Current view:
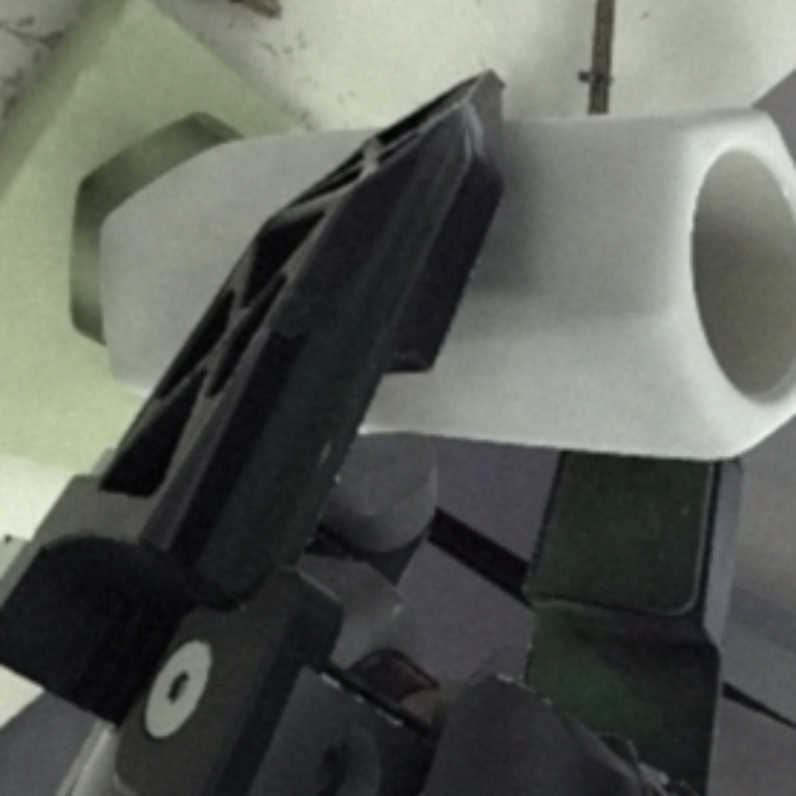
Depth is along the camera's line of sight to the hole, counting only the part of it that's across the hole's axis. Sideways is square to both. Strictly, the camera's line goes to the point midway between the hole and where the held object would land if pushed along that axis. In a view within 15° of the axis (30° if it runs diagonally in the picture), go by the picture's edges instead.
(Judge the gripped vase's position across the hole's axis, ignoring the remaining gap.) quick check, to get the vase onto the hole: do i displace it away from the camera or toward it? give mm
toward the camera, 2.8 mm
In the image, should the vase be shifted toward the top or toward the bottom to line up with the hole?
Toward the top
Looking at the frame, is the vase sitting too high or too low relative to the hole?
Too low
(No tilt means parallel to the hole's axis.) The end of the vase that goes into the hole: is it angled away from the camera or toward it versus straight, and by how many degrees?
Away from the camera, 13.9°
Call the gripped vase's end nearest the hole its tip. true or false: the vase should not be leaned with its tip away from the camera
true
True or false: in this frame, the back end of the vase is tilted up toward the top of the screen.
True
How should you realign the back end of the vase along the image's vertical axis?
Tilt it down
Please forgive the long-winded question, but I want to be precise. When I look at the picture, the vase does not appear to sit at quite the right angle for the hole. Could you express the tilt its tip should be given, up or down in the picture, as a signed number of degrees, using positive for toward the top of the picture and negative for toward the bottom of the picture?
+11.7°
